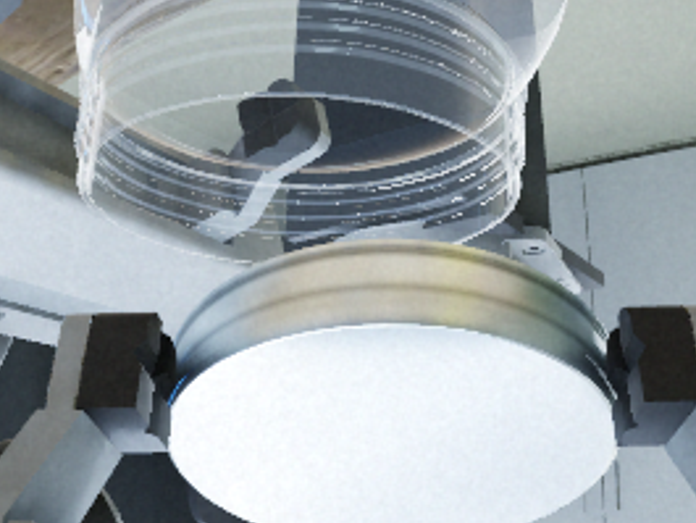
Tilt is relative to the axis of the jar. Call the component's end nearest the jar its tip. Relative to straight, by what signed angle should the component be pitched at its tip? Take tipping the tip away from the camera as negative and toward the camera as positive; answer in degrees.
+25°
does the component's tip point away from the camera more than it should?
yes
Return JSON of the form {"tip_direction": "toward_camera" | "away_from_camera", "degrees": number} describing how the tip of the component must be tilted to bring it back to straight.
{"tip_direction": "toward_camera", "degrees": 25}
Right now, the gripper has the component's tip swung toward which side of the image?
Right
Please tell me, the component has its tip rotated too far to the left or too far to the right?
Too far to the right.
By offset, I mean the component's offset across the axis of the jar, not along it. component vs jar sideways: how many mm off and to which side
16.9 mm, right
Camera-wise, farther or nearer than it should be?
Farther
